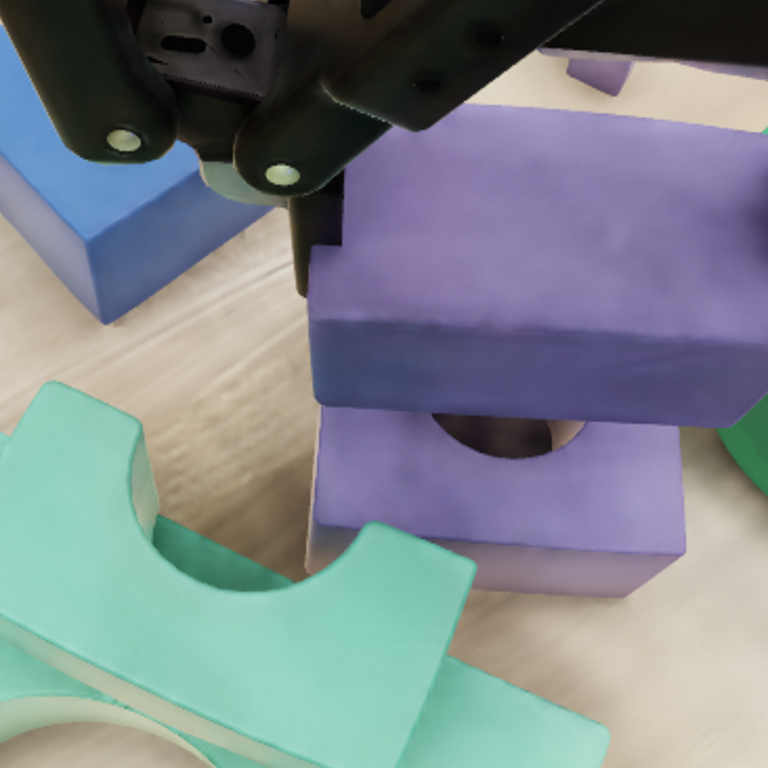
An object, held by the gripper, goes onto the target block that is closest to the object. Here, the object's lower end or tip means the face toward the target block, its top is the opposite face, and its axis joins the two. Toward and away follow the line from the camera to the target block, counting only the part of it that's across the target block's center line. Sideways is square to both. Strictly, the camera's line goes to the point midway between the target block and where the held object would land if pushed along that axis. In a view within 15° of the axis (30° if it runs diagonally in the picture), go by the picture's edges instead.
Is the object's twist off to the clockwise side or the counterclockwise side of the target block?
counterclockwise
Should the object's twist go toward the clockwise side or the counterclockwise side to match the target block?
clockwise
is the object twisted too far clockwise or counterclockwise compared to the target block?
counterclockwise
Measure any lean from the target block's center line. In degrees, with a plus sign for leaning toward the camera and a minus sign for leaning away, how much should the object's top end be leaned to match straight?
-6°
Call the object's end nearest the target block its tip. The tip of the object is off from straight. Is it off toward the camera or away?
away
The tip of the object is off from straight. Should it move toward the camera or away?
toward
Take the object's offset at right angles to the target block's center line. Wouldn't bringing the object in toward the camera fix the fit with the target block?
No
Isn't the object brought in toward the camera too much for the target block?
Yes
